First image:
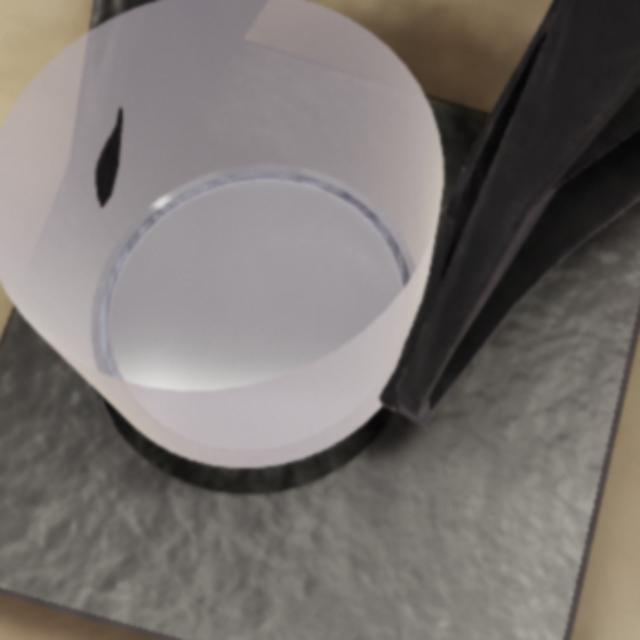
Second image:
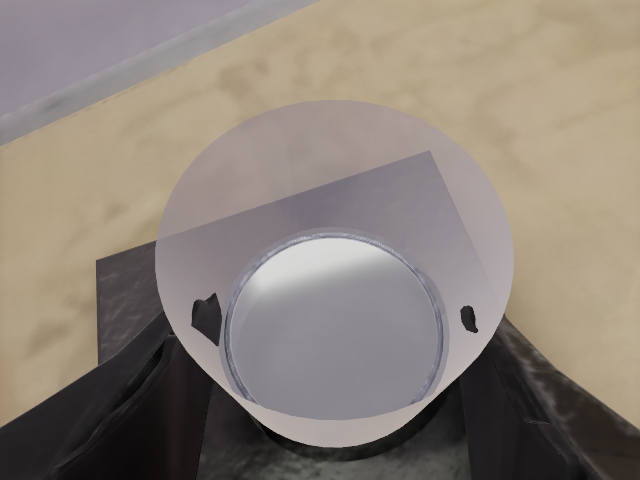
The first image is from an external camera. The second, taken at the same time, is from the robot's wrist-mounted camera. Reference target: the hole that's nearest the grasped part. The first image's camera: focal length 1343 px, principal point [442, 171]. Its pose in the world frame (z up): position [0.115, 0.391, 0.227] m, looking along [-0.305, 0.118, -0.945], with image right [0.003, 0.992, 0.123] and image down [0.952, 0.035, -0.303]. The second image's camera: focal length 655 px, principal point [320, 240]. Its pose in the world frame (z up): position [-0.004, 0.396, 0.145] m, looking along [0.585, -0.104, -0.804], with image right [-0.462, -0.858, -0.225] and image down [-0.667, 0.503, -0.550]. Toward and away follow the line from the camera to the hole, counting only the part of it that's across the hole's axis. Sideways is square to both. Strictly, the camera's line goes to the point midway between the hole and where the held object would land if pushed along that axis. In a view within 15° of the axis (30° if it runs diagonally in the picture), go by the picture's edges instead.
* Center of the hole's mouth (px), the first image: [254, 325]
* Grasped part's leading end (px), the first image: [257, 310]
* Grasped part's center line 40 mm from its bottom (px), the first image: [221, 193]
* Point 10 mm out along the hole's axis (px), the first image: [253, 313]
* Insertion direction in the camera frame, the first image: [-0.12, 0.30, 0.95]
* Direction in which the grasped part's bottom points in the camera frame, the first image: [0.00, 0.49, 0.87]
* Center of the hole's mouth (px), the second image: [343, 345]
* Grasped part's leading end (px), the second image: [333, 330]
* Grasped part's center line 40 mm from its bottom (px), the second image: [333, 254]
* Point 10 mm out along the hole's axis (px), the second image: [334, 327]
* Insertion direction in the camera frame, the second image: [0.22, 0.55, 0.80]
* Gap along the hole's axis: 10.1 mm
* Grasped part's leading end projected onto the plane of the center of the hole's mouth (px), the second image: [342, 348]
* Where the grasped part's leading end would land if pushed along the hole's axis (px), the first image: [258, 322]
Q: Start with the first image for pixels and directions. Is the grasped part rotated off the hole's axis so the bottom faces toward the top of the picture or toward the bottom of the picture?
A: Down
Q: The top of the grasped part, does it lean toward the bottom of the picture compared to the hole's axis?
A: No
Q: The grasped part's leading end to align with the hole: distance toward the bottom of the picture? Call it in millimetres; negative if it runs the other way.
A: 0.4
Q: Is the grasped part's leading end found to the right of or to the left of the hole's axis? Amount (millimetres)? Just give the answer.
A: Right, 0.6 mm
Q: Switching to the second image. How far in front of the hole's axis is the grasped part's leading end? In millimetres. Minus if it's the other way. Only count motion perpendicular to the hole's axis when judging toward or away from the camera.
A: 0.5
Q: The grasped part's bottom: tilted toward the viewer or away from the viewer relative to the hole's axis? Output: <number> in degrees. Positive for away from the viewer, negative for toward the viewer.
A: 11
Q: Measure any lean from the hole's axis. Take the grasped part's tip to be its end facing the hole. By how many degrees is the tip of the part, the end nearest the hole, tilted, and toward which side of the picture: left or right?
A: 8° to the left
